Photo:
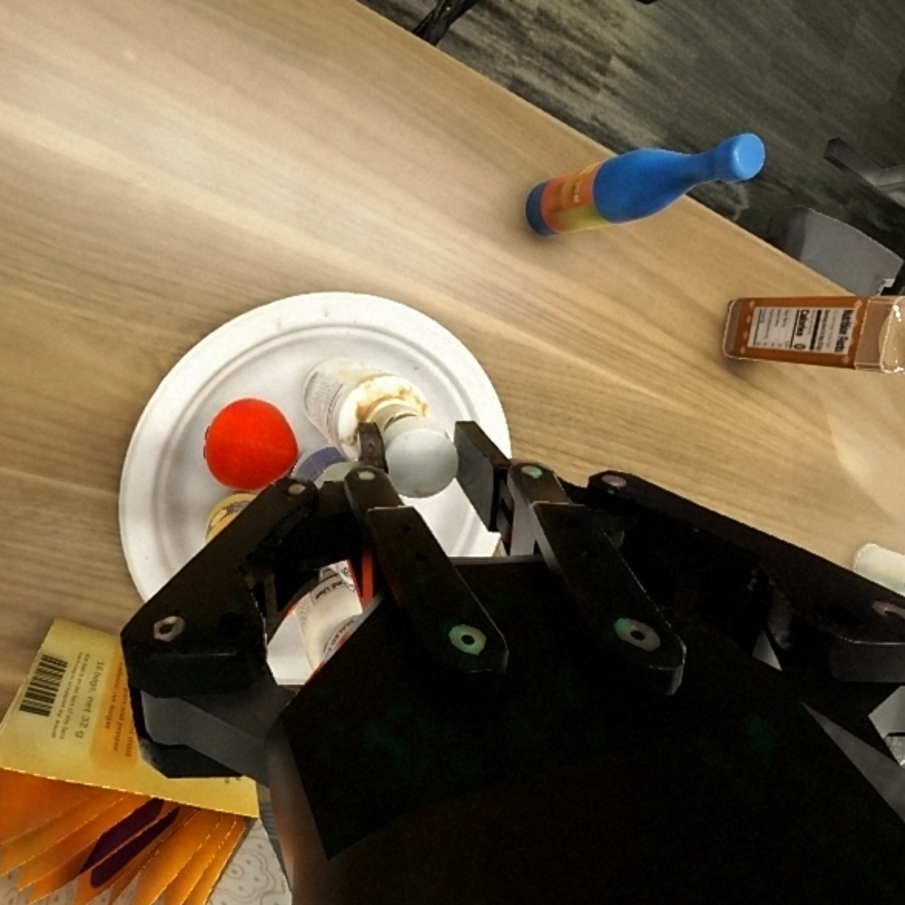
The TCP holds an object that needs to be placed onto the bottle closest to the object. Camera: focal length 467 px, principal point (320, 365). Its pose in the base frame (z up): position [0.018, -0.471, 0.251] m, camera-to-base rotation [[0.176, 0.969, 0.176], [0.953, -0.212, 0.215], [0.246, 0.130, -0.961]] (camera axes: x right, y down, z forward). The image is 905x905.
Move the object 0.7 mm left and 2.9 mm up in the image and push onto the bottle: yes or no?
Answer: No. Tilt the object's tail end 13 degrees right and 8 degrees up in the image, pivoting on its leading end. Then make that move, and push it straight on.
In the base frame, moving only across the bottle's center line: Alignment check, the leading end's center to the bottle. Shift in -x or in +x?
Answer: -x
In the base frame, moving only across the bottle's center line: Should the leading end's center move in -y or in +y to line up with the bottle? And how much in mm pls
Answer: 0.2 mm -y
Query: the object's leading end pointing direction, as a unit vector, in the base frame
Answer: [-0.09, 0.25, -0.96]
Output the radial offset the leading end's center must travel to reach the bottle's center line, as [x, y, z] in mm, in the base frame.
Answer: [-3.0, -0.2, 0.0]
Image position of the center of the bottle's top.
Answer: (406, 438)
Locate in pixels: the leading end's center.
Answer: (413, 450)
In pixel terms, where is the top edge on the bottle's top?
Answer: (406, 410)
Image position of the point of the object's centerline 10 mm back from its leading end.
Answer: (420, 463)
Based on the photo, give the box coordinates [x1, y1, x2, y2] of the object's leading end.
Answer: [376, 415, 451, 483]
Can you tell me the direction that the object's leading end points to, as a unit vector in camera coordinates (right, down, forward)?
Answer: [-0.02, -0.27, 0.96]
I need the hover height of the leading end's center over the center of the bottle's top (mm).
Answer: 5.4
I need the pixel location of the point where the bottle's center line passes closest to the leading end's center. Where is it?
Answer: (412, 442)
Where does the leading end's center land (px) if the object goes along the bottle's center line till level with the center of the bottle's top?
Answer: (407, 446)
